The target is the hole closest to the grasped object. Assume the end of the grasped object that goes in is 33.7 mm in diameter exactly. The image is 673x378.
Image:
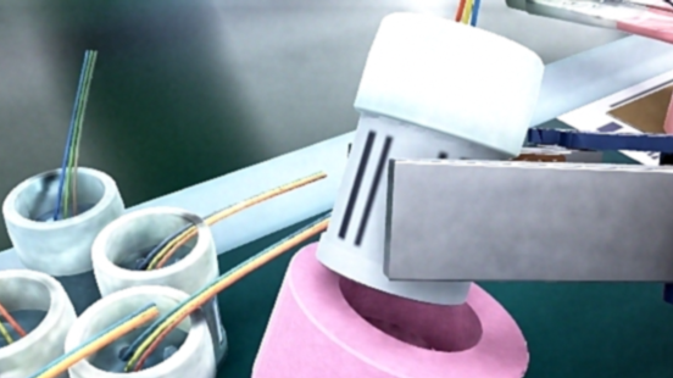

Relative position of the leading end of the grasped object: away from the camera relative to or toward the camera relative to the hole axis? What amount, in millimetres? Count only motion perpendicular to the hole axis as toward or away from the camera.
Toward, 4 mm
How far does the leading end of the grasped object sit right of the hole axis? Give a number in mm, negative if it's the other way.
-7
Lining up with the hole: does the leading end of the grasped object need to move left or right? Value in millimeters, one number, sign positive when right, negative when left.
7
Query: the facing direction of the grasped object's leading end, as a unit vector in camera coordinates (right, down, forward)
[-0.29, 0.95, 0.11]
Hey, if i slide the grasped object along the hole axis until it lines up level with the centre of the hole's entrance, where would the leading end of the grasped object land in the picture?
(381, 298)
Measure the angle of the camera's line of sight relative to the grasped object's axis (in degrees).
79°
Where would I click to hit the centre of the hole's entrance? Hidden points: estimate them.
(411, 302)
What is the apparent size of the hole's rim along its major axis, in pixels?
155 px
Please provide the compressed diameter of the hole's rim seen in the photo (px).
70 px
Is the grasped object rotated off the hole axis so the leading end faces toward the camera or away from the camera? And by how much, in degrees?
Toward, 14°
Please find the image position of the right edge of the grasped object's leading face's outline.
(465, 302)
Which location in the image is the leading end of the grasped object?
(389, 278)
